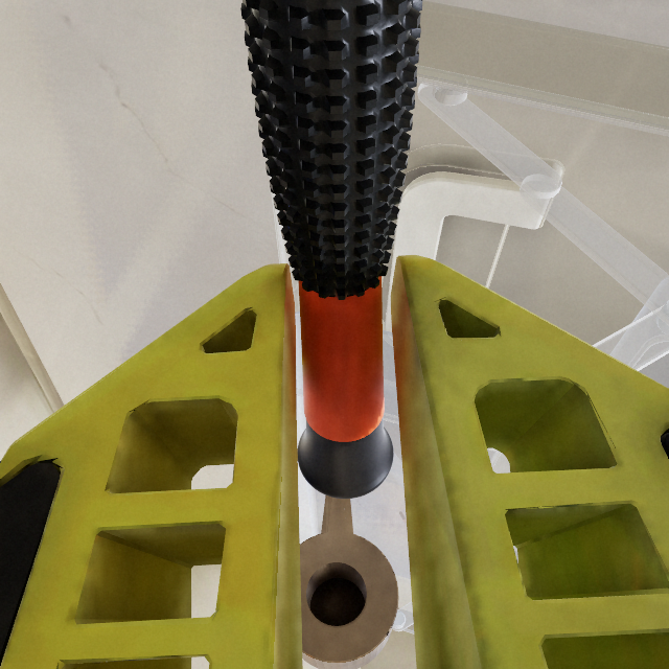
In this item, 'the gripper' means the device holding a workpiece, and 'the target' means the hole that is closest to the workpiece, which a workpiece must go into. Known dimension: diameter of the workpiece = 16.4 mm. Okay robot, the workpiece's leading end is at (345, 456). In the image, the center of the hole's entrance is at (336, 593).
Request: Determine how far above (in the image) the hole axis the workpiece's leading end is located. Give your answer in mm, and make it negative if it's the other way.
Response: -1.8
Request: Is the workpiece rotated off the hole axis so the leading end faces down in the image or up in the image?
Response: down
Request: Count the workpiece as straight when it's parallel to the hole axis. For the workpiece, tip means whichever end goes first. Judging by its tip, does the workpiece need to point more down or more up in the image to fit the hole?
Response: up
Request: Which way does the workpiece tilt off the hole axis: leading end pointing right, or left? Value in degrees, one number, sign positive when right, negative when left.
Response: 0
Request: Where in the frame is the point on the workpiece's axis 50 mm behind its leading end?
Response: (339, 253)
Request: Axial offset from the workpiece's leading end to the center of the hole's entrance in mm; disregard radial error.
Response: Hard to tell from nearly end-on: probably 113 to 138 mm. A look from the side would settle it.
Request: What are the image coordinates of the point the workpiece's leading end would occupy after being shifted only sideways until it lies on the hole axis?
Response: (321, 446)
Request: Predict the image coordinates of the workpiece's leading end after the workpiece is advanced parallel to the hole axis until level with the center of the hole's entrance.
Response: (348, 599)
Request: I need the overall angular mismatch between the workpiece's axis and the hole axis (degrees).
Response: 4 degrees
